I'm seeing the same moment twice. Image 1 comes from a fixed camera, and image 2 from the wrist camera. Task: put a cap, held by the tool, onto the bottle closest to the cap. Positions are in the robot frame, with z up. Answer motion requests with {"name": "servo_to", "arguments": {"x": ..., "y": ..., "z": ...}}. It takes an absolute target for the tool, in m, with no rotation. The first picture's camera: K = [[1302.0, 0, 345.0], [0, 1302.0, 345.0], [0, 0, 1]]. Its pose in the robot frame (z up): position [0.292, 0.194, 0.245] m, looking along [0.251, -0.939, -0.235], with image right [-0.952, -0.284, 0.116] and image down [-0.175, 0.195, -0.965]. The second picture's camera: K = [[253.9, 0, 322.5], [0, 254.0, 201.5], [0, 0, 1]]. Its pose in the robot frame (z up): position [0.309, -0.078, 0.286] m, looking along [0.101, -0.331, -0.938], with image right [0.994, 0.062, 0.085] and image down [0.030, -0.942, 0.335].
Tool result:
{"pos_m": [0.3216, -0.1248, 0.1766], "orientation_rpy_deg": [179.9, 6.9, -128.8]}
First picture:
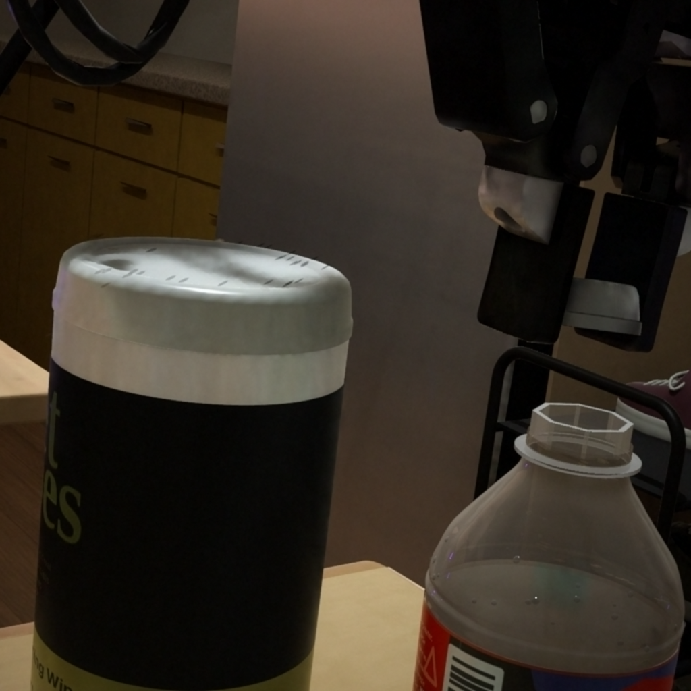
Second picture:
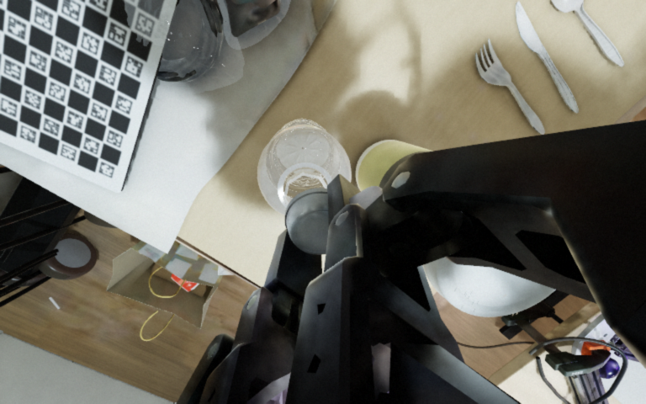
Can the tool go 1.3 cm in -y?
{"name": "servo_to", "arguments": {"x": 0.3216, "y": -0.1378, "z": 0.1766}}
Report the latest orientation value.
[179.9, 6.9, -128.8]
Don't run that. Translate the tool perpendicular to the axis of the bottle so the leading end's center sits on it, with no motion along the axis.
{"name": "servo_to", "arguments": {"x": 0.3168, "y": -0.1219, "z": 0.1766}}
